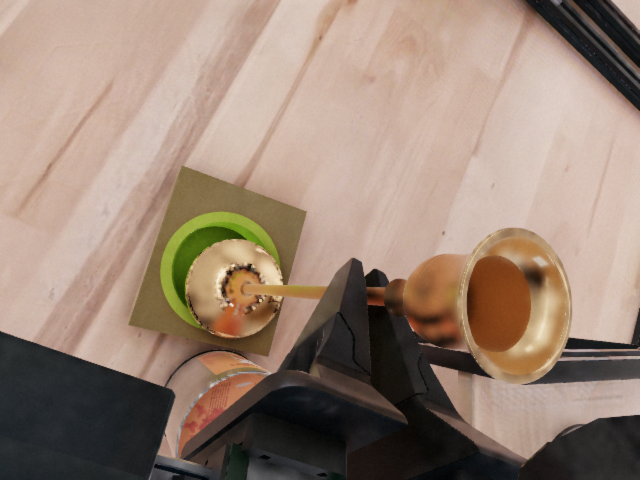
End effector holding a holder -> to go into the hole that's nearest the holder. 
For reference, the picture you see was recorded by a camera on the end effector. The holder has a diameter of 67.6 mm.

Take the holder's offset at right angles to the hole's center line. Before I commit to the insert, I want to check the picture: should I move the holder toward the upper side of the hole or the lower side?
Move it toward the upper side in the picture.
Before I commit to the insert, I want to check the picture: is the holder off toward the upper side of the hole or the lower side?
It's off toward the lower side in the picture.
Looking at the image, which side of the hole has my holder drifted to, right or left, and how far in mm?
Right, 8 mm
